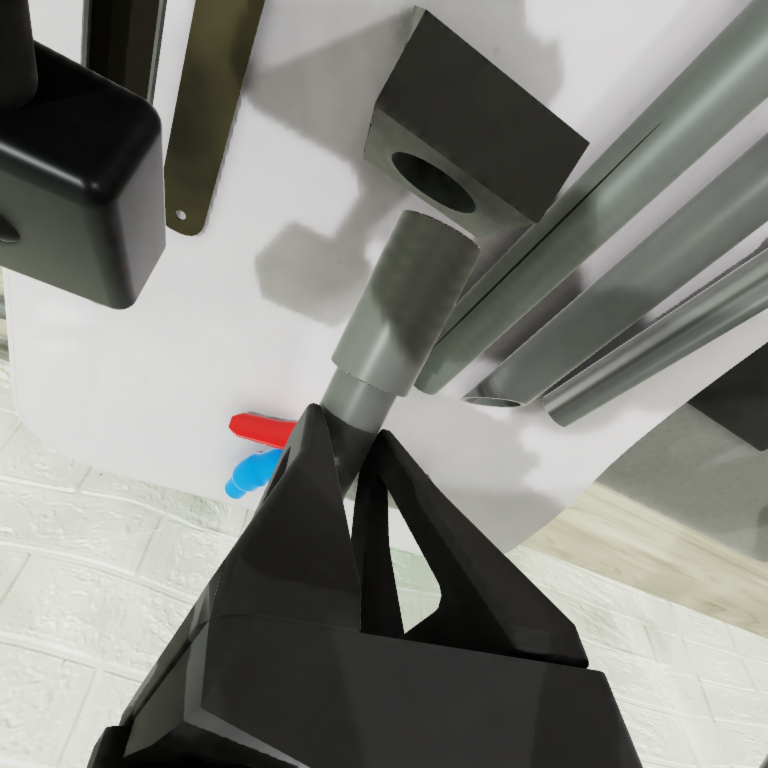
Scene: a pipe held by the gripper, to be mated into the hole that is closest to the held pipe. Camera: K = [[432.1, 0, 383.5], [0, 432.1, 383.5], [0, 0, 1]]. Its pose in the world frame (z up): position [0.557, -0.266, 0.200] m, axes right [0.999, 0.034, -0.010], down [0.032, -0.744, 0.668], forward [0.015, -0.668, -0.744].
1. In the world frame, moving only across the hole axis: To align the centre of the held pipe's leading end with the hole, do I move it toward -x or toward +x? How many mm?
-x, 8.2 mm
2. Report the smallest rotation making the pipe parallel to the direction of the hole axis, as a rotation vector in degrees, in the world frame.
[1, -3, -4]
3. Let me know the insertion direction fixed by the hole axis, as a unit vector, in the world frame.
[0.49, 0.75, -0.45]
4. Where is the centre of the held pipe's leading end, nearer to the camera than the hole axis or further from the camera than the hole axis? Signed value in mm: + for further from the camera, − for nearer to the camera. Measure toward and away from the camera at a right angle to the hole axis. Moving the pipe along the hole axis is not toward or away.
-10.5
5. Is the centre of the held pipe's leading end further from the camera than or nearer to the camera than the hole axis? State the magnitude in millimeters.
Nearer, 10.5 mm
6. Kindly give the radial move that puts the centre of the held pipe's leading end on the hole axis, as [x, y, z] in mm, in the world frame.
[-8.2, -1.5, -11.4]
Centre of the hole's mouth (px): [433, 184]
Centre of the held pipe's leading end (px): [441, 233]
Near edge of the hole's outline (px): [440, 169]
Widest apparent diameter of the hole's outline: 100 px
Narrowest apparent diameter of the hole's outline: 29 px
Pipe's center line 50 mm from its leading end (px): [366, 382]
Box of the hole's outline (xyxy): [391, 152, 475, 213]
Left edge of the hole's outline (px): [391, 156]
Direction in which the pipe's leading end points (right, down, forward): [0.45, -0.88, -0.15]
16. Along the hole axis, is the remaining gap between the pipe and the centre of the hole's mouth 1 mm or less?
No
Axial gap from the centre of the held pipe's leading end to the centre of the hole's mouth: 13.0 mm
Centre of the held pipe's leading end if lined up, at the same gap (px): [411, 221]
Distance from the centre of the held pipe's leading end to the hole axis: 14.1 mm
